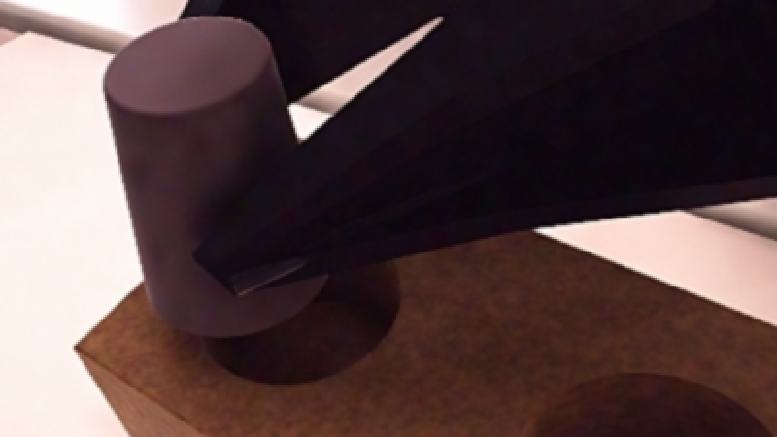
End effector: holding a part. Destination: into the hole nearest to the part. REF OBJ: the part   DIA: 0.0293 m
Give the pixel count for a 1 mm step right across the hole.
6.3
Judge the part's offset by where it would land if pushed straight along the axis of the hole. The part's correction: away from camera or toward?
Toward the camera.
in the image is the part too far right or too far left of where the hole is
too far left
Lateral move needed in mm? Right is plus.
7.4 mm
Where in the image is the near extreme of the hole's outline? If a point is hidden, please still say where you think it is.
(323, 378)
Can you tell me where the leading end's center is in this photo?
(237, 266)
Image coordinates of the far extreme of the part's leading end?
(220, 208)
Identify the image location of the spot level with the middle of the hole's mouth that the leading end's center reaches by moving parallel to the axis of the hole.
(248, 298)
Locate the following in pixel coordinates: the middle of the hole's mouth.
(296, 299)
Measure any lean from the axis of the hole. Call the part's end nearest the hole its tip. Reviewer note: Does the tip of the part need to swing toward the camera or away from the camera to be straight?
The tip needs to swing 2° away from the camera.
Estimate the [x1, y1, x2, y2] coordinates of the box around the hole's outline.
[196, 223, 401, 384]
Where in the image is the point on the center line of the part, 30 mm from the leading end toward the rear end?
(193, 95)
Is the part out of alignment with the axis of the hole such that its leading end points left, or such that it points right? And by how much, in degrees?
left, 4°
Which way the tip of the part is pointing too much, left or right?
It points too much to the left.
